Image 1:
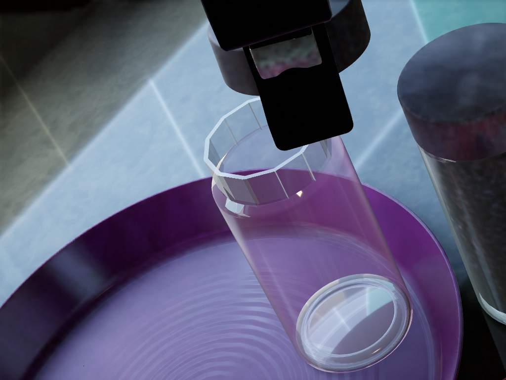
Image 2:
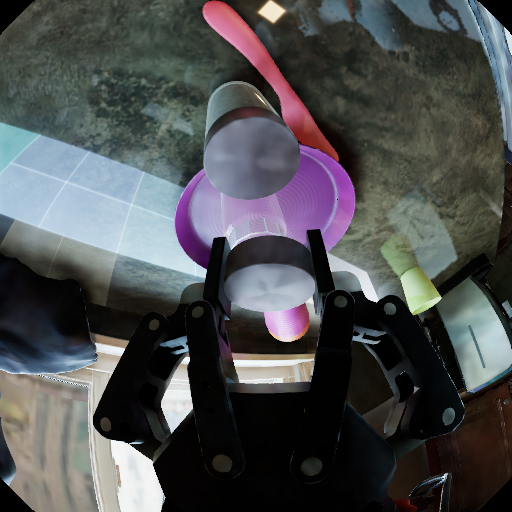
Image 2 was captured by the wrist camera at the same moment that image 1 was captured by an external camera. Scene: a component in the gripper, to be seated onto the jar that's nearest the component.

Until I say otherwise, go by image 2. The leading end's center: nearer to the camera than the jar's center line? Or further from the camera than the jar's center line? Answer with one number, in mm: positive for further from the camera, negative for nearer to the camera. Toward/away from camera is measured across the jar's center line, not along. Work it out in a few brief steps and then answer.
Image 2: leading end at (269, 265), jar at (259, 251)
Image 1: leading end at (296, 54), jar at (261, 134)
Let g be the gap along the axis, d the offset away from image 2's camera, and s the offset to the right in image 2
s ≈ 3.9 mm
In image 2 it looks 7.7 mm out along the axis: 0.79 g + 0.61 d - 0.01 s = 7.7
In image 1 it looks 18.5 mm across the axis (right is positive): -0.99 d - 0.17 s = 18.5
Solving: g = 24.7 mm, d = -19.4 mm
Answer: -19.4

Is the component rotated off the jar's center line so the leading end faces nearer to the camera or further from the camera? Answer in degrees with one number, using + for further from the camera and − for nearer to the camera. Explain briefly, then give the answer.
If it were straight, the component would be seen about 56° from end-on
It's seen about 52° from end-on
Its back end leans 56 - 52 = 4° nearer to the camera, so its leading end points further from the camera
Answer: 4

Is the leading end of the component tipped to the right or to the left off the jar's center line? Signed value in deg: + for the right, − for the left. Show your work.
Leading end at (269, 265)
10 mm back along its center line: (269, 282)
If it were straight, that would be at (273, 282)
The difference has a component of 3.2 px to the left
At about 2.14 px/mm, that's 3.2 / 2.14 = 1.5 mm
Its back end leans asin(1.5 / 10) = 9° that way, so its leading end points to the right
Answer: 9
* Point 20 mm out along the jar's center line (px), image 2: (264, 278)
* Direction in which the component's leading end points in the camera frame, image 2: [0.01, -0.76, 0.64]
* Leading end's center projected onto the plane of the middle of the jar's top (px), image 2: (261, 229)
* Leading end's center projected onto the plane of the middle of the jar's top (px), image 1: (325, 119)

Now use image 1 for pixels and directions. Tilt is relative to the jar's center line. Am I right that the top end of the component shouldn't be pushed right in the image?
Yes

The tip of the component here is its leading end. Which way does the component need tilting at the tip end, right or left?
Right
